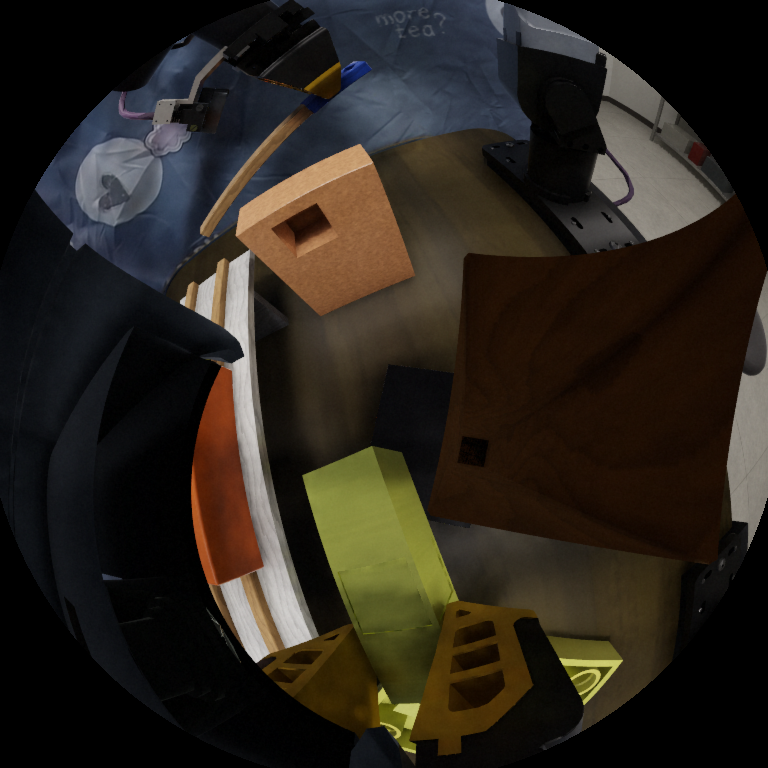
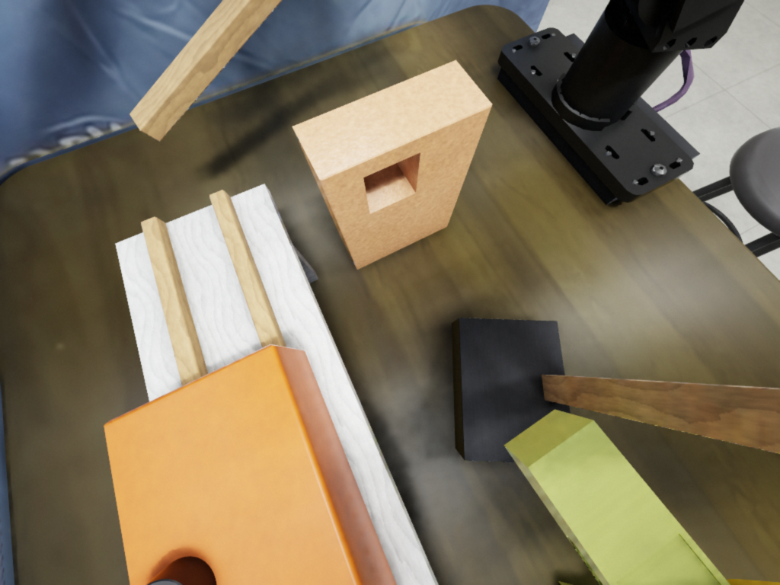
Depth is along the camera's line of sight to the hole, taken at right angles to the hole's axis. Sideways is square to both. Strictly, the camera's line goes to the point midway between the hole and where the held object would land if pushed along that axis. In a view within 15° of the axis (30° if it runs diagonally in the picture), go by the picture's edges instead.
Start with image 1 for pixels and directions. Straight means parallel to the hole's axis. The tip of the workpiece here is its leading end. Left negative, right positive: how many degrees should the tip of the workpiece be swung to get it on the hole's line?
3°
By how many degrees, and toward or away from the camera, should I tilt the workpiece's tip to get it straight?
7 degrees, toward the camera.
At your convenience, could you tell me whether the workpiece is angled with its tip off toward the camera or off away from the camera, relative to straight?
Away
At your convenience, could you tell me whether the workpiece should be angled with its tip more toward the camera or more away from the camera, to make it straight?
Toward
